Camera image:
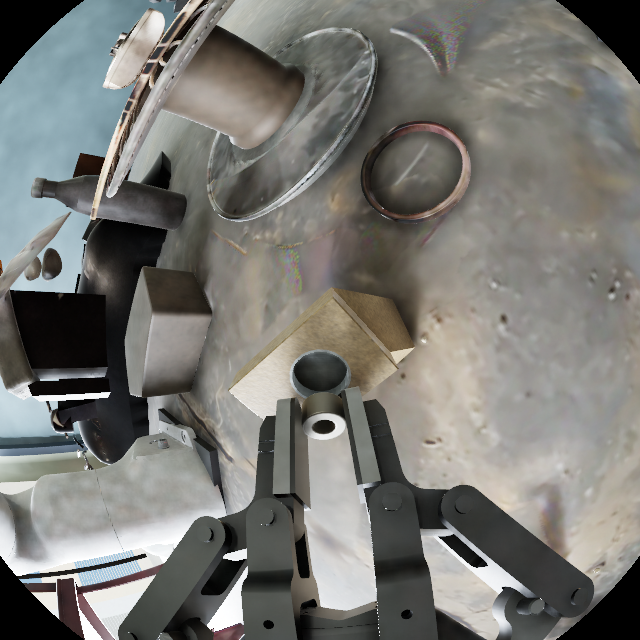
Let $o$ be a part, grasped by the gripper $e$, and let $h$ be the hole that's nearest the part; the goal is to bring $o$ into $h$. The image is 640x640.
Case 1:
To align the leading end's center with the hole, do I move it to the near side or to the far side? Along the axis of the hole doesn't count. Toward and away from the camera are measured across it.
Near side
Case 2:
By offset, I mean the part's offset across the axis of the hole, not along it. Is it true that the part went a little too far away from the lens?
Yes
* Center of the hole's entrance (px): (320, 377)
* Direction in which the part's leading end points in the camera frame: [-0.05, -0.49, 0.87]
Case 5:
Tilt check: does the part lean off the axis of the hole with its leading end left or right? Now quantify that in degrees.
3° left
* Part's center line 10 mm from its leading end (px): (324, 425)
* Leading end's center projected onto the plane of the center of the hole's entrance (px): (322, 402)
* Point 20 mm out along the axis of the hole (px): (320, 408)
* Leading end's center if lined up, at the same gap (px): (320, 381)
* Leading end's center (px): (322, 406)
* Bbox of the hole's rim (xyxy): [292, 351, 348, 400]
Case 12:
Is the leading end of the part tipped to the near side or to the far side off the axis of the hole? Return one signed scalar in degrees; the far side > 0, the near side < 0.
-10
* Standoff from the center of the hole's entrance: 2.9 mm
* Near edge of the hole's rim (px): (320, 351)
